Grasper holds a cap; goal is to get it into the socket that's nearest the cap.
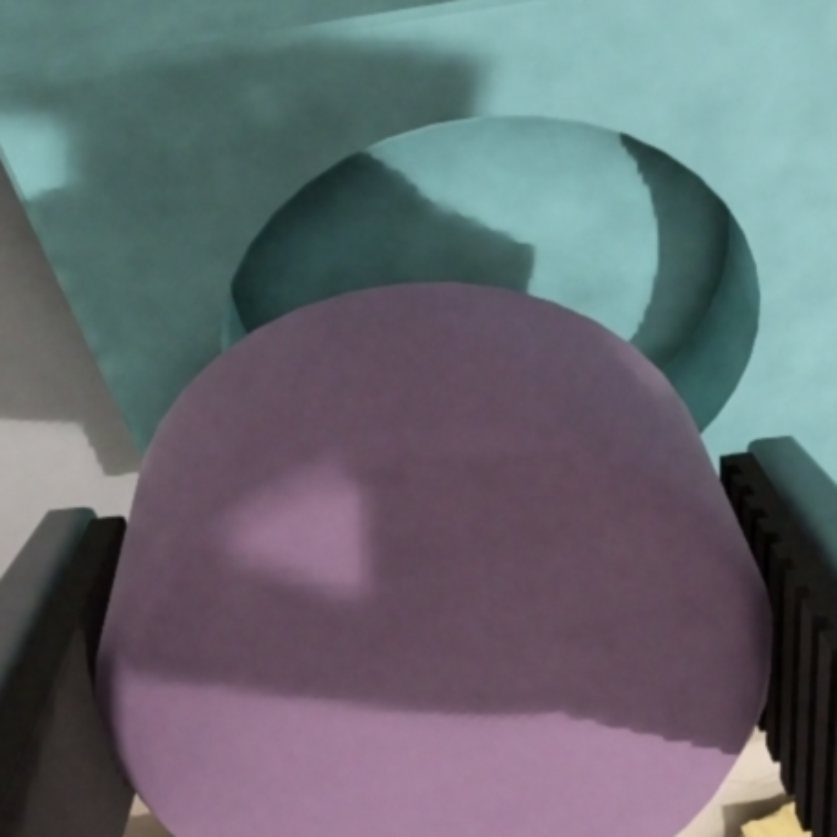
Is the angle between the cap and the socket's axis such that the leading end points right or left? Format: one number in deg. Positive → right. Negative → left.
-0.9
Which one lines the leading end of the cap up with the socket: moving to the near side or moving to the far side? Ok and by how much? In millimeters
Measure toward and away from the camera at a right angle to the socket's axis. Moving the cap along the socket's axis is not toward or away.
4.9 mm to the near side
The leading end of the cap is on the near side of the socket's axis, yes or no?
No
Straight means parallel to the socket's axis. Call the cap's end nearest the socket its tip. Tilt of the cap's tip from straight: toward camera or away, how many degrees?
Away, 11.6°
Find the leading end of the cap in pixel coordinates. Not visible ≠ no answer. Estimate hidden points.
[426, 529]
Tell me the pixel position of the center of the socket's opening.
[493, 352]
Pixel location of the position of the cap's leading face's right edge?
[706, 494]
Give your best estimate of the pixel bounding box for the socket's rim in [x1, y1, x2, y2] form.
[222, 115, 760, 525]
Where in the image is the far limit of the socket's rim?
[507, 523]
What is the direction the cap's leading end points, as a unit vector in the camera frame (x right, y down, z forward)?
[-0.08, -0.56, 0.82]
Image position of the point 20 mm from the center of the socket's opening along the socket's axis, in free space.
[514, 492]
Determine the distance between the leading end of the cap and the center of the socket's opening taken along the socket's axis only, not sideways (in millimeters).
19.1
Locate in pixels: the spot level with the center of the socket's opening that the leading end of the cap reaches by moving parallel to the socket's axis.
[415, 395]
